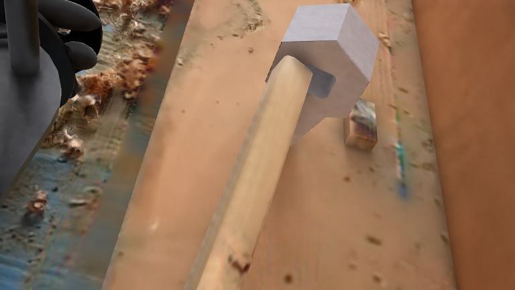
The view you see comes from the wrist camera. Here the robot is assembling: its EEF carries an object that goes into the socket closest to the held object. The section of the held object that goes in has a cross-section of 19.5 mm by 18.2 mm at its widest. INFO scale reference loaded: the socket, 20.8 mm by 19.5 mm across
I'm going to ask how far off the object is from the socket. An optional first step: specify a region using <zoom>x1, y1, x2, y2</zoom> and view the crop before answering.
<zoom>240, 0, 390, 150</zoom>
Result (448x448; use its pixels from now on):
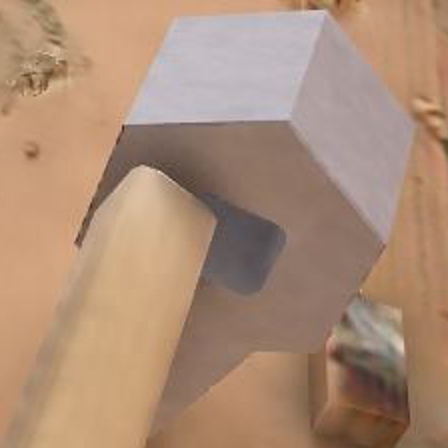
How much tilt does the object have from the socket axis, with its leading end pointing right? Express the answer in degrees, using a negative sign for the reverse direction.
-2
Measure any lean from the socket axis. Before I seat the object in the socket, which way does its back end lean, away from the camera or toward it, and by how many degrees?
Toward the camera, by 4 degrees.
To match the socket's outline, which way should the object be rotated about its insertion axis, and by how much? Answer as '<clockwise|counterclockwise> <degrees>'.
counterclockwise 16
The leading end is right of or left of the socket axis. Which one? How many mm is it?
Left, 14.3 mm
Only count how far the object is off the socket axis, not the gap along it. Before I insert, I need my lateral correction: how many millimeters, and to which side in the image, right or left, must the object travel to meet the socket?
14.3 mm, right
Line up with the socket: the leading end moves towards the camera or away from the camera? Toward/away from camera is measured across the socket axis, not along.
Away
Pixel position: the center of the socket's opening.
x=224, y=245
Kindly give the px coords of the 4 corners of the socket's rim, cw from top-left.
x=193, y=186, x=293, y=231, x=254, y=301, x=159, y=258
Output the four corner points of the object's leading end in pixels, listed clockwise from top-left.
x=145, y=155, x=221, y=212, x=168, y=266, x=95, y=212
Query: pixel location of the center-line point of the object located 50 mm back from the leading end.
x=99, y=373
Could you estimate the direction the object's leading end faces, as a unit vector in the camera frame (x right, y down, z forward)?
[0.24, -0.64, 0.73]
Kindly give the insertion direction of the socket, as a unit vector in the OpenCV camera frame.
[0.29, -0.67, 0.68]
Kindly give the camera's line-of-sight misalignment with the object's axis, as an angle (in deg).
34 degrees
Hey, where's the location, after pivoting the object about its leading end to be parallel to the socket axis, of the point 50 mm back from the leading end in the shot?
x=83, y=386
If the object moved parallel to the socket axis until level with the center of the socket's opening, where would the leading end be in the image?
x=164, y=195
